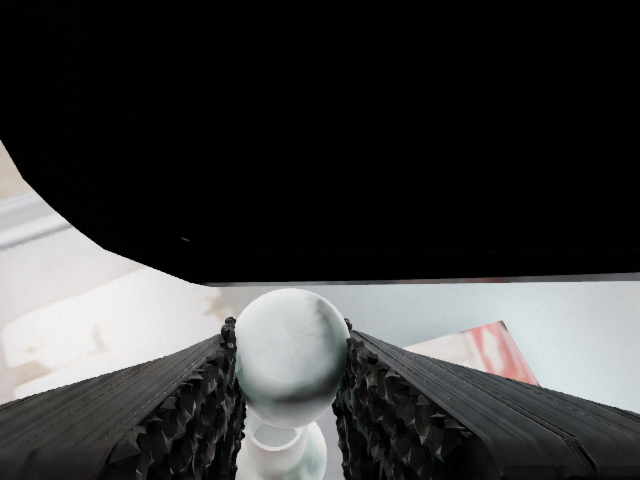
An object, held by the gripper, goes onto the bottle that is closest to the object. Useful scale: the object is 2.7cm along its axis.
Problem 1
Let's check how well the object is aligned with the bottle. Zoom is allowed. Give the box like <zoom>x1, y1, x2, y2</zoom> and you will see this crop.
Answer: <zoom>150, 220, 410, 480</zoom>
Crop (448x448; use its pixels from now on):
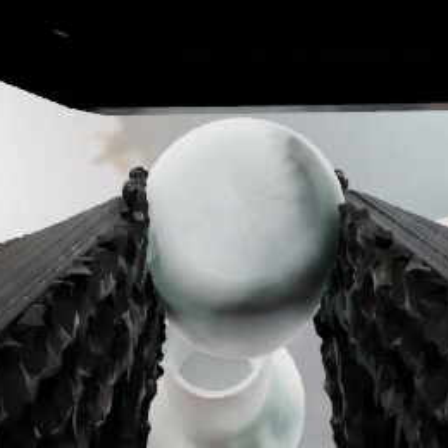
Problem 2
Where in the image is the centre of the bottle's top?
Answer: [215, 342]
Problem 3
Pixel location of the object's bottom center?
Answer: [240, 269]
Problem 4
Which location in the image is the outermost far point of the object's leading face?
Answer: [242, 188]
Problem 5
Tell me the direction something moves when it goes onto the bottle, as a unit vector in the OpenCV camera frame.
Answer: [-0.07, 0.59, 0.80]
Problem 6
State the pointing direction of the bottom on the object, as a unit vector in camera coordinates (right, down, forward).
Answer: [-0.07, 0.50, 0.86]
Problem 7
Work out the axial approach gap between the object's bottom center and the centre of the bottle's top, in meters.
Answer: 0.0265
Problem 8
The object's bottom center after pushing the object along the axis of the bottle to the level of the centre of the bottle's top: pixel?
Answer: [236, 331]
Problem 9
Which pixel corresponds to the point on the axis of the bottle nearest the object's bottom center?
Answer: [215, 282]
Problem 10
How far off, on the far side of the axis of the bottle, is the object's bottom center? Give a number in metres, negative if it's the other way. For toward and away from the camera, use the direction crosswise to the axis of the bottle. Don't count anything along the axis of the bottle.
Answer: 0.0018
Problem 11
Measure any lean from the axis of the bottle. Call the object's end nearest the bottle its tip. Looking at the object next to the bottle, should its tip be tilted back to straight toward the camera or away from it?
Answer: Its tip should be tilted back toward the camera.
